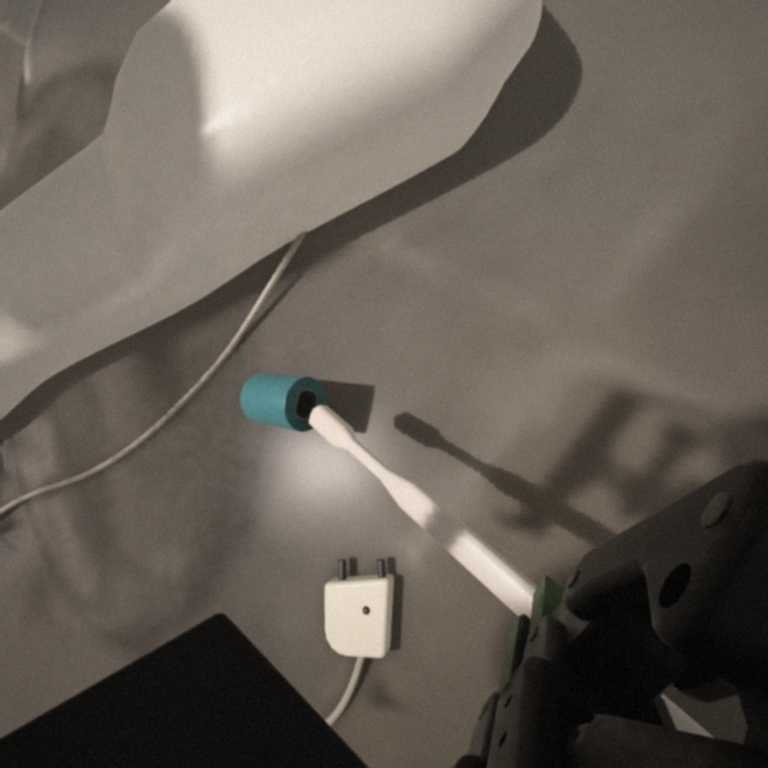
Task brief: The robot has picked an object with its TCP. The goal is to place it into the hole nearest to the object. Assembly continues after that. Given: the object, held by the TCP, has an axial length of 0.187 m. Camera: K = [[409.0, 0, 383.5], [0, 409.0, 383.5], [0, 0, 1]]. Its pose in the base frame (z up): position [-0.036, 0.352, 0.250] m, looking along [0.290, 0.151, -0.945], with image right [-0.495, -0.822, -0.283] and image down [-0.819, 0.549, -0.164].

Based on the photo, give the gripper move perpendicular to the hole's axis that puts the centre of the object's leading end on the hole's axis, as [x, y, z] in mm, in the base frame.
[0.8, -4.2, -7.0]

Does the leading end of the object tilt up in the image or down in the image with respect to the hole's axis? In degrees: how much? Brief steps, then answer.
Leading end at (314, 411)
50 mm back along its center line: (377, 467)
If it were straight, that would be at (391, 424)
The difference has a component of 45.3 px down in the image
At about 2.27 px/mm, that's 45.3 / 2.27 = 20.0 mm
Its rear end leans asin(20.0 / 50) = 24° that way, so its leading end points up in the image
=> up, 24°

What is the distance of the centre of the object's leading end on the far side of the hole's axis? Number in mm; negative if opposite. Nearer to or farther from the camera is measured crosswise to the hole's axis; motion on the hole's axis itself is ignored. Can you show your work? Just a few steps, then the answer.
Leading end at (314, 411), hole at (306, 404)
Gap along the axis ≈ 15.4 mm
Pushed straight in, it lands at (295, 408)
Its miss has a component of 10.6 px closer to the camera
Scale that way ≈ 1.4 px/mm
Offset = 10.6 / 1.4 = 7.6 mm
=> -7.6

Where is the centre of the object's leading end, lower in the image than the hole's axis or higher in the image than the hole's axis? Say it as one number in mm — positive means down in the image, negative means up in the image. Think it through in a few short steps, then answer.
Leading end at (314, 411), hole at (306, 404)
Gap along the axis ≈ 15.4 mm
Pushed straight in, it lands at (295, 408)
Its miss has a component of 5.6 px down in the image
Scale that way ≈ 1.83 px/mm
Offset = 5.6 / 1.83 = 3.1 mm
=> 3.1
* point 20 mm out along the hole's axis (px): (332, 408)
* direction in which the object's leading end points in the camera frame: [-0.66, -0.46, 0.59]
